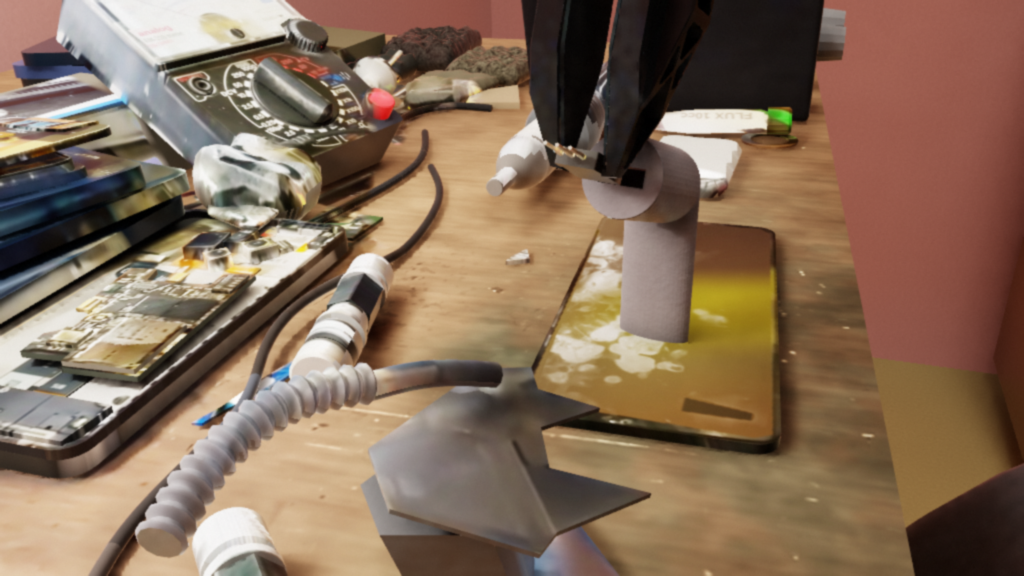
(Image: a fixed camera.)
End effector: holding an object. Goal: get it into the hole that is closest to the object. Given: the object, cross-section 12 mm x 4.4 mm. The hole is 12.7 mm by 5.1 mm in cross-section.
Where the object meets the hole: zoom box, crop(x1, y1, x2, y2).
crop(530, 110, 700, 280)
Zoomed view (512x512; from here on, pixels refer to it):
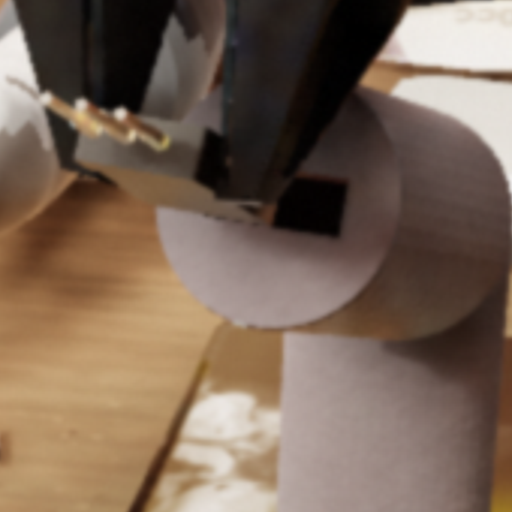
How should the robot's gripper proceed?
Tilt the object's rear end 9° down in the image, pivoting on its leading end. Shift the object 3.5 mm closer to the camera. Then push it straight in.
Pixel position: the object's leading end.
[215, 190]
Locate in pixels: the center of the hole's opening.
[275, 198]
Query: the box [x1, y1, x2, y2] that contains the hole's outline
[203, 159, 349, 237]
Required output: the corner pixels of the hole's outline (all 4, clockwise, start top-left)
[213, 159], [349, 179], [338, 237], [203, 216]
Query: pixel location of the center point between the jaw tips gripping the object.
[165, 197]
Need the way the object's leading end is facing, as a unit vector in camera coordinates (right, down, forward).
[0.41, 0.10, 0.90]
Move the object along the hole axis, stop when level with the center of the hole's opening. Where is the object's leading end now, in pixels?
[237, 195]
